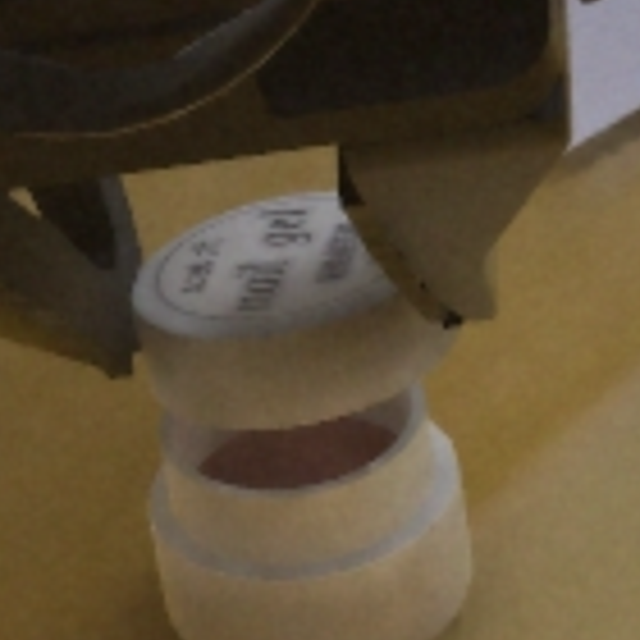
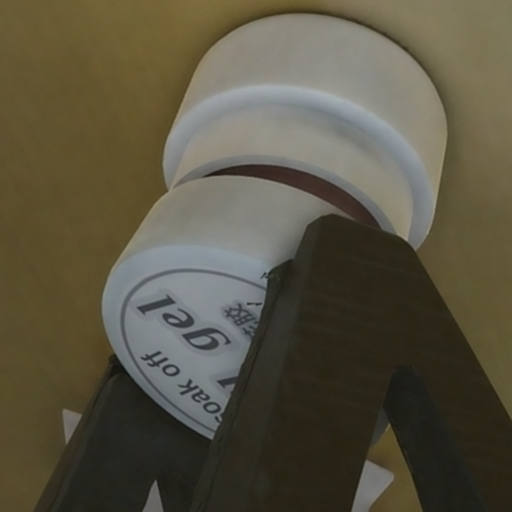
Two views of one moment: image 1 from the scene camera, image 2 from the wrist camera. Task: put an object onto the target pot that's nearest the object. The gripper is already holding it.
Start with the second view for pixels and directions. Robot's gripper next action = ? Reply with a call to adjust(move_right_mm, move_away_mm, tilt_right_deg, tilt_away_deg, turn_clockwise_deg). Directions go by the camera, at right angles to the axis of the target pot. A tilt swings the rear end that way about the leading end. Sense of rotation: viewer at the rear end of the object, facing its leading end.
adjust(-1.2, 2.2, 9, 0, 0)
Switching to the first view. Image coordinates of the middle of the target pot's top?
(291, 416)
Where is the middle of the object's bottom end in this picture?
(304, 352)
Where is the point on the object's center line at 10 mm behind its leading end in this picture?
(285, 269)
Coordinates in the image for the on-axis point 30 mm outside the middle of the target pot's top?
(253, 184)
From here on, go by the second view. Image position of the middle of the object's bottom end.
(277, 290)
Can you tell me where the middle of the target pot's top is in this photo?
(279, 245)
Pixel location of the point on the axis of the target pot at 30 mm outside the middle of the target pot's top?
(217, 462)
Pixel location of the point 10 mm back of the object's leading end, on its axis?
(243, 356)
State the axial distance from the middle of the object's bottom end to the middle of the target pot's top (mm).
8.3
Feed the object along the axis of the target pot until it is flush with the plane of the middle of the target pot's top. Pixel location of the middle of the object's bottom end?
(292, 236)
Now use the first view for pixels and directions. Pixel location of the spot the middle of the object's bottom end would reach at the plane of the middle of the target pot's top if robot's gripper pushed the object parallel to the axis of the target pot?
(314, 415)
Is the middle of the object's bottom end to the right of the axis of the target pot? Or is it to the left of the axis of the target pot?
right
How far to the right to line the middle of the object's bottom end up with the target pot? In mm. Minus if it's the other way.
-2.4
